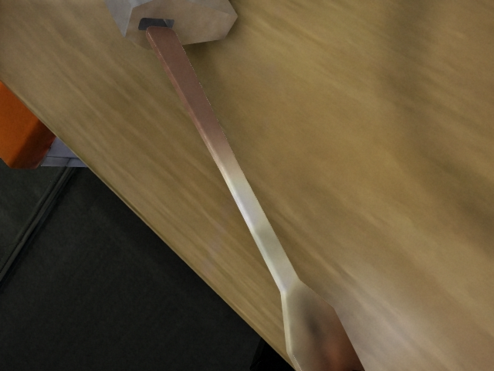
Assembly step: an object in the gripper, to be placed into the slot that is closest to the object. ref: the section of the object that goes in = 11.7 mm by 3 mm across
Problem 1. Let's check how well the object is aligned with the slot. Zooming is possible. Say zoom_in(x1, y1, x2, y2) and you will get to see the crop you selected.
zoom_in(80, 0, 220, 140)
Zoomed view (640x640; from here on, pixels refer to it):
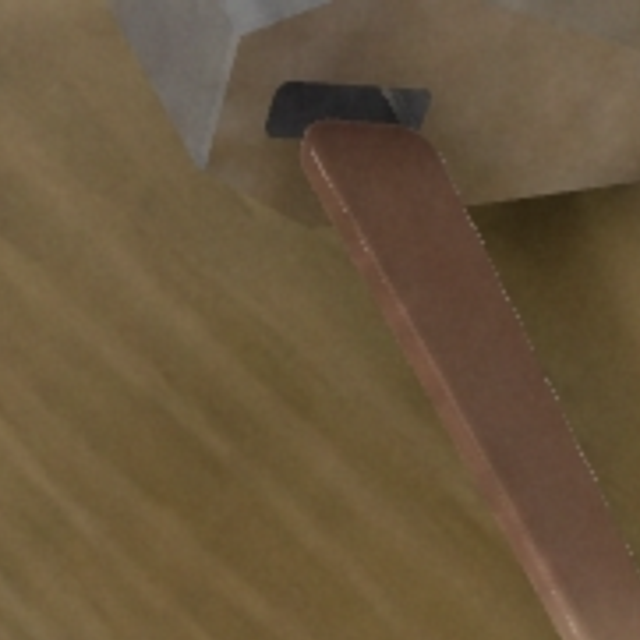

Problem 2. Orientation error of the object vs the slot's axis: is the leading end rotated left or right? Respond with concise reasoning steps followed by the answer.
Leading end at (357, 131)
30 mm back along its center line: (517, 443)
If it were straight, that would be at (533, 440)
The difference has a component of 15.3 px left
At about 12.67 px/mm, that's 15.3 / 12.67 = 1.2 mm
Its back end leans asin(1.2 / 30) = 2° that way, so its leading end points right
=> Right

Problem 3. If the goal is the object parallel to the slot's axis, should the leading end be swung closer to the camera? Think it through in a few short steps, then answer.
If it were straight, the object would be seen about 52° from end-on
It's seen about 51° from end-on
Its back end leans 52 - 51 = 1° closer to the camera, so its leading end points farther from the camera
=> Yes

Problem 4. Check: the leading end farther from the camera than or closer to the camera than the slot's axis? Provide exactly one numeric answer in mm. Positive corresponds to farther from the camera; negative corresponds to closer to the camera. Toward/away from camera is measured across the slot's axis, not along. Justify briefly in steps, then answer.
Leading end at (357, 131), slot at (350, 113)
Gap along the axis ≈ 2.9 mm
Pushed straight in, it lands at (341, 102)
Its miss has a component of 13.7 px closer to the camera
Scale that way ≈ 9.03 px/mm
Offset = 13.7 / 9.03 = 1.5 mm
=> -1.5
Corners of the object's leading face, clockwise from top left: (299, 111), (422, 121), (410, 149), (290, 142)
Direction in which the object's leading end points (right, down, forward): [-0.46, -0.88, 0.12]
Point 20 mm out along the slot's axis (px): (465, 313)
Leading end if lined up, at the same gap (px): (366, 141)
